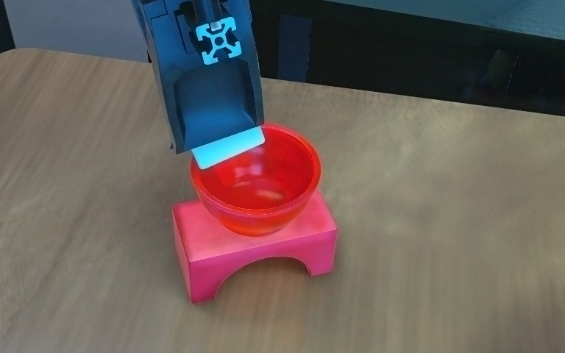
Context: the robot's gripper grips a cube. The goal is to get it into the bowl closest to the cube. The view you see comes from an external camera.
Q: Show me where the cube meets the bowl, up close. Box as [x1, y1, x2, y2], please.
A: [50, 30, 370, 350]
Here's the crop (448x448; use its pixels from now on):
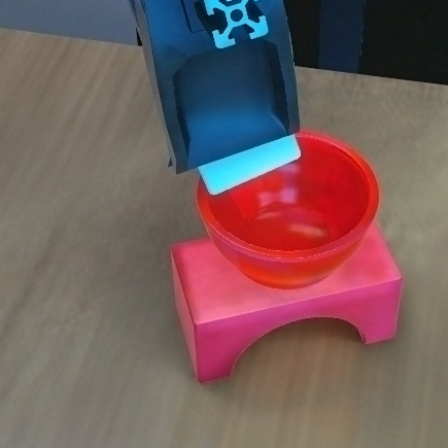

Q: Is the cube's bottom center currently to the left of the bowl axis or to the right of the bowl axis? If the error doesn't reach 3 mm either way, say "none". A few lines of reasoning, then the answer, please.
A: Bottom at [246, 156], bowl at [288, 189]
Gap along the axis ≈ 13.8 mm
Pushed straight in, it lands at [246, 195]
Its miss has a component of 41.5 px left
Scale that way ≈ 3.89 px/mm
Offset = 41.5 / 3.89 = 10.7 mm
Final answer: Left

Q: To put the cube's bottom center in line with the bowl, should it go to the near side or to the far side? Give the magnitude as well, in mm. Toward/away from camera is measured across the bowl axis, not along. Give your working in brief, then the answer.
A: Bottom at [246, 156], bowl at [288, 189]
Gap along the axis ≈ 13.8 mm
Pushed straight in, it lands at [246, 195]
Its miss has a component of 6.3 px to the near side
Scale that way ≈ 2.76 px/mm
Offset = 6.3 / 2.76 = 2.3 mm
Final answer: 2.3 mm to the far side

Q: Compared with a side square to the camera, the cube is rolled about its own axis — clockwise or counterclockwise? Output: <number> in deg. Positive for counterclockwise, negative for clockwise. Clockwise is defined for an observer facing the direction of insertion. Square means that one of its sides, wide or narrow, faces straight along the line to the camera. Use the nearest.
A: 3

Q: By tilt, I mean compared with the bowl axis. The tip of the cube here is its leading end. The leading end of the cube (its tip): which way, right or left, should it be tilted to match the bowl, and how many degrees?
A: Left, 19°

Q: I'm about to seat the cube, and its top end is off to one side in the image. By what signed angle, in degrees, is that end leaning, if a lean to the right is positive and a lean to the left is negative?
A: -19°

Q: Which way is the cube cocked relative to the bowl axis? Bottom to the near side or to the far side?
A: Near side

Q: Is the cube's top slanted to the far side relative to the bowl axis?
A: Yes
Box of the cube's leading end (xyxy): [192, 117, 303, 198]
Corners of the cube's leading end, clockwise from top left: [192, 154], [278, 117], [303, 157], [211, 198]
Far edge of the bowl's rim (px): [287, 134]
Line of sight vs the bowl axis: 45°
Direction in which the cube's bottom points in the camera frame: [0.29, 0.77, 0.56]
